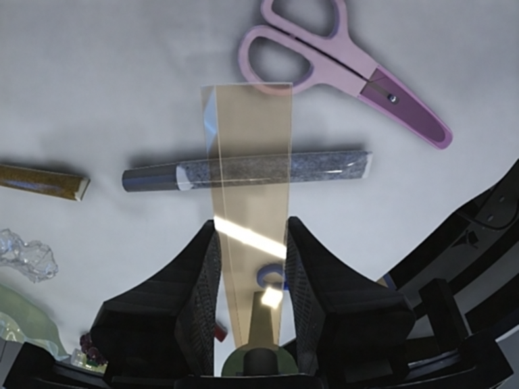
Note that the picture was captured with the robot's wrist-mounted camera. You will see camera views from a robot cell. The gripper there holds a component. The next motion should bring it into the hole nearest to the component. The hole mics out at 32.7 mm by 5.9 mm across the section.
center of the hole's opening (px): (259, 376)
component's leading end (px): (257, 349)
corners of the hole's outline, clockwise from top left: (237, 372), (280, 372), (280, 379), (237, 379)
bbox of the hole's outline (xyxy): [237, 372, 280, 379]
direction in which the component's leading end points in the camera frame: [0.02, 0.86, 0.51]
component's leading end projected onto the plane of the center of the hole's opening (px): (262, 359)
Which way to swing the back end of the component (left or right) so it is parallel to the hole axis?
left
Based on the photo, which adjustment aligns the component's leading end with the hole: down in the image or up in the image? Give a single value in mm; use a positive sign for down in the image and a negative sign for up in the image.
14
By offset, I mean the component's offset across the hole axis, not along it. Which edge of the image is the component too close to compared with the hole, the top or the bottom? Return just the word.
top
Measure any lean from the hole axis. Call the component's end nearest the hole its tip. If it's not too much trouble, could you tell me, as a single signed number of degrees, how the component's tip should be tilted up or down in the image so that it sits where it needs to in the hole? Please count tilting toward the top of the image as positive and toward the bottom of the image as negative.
+11°
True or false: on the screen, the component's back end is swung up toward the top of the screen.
True
